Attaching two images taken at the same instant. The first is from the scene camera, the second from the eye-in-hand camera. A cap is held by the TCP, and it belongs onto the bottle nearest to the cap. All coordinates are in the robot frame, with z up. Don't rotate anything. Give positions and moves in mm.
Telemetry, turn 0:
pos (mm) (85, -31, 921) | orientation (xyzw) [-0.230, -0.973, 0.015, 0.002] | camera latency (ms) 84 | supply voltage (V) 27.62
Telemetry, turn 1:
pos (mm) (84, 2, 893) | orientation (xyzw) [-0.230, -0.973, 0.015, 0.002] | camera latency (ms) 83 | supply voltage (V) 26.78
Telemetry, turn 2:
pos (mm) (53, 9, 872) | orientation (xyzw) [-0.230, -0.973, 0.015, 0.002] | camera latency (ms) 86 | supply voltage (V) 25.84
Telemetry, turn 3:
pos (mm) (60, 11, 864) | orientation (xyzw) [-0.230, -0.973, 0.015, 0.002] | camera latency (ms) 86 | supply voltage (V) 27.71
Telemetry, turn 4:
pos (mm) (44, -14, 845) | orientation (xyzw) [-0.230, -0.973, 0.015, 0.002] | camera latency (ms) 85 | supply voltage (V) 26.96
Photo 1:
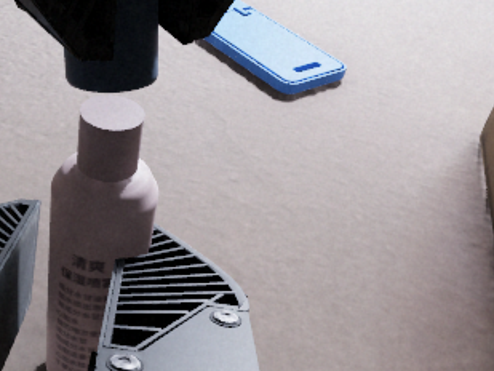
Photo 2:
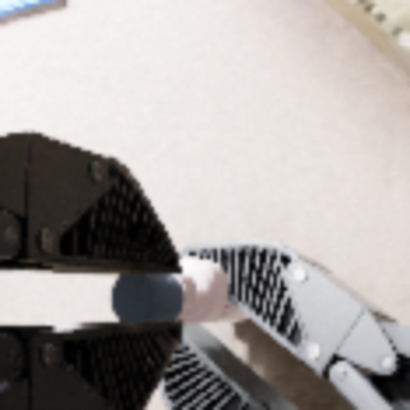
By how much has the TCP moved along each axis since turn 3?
(-16, -25, -19)
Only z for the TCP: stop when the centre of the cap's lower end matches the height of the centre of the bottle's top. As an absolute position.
(44, -14, 837)
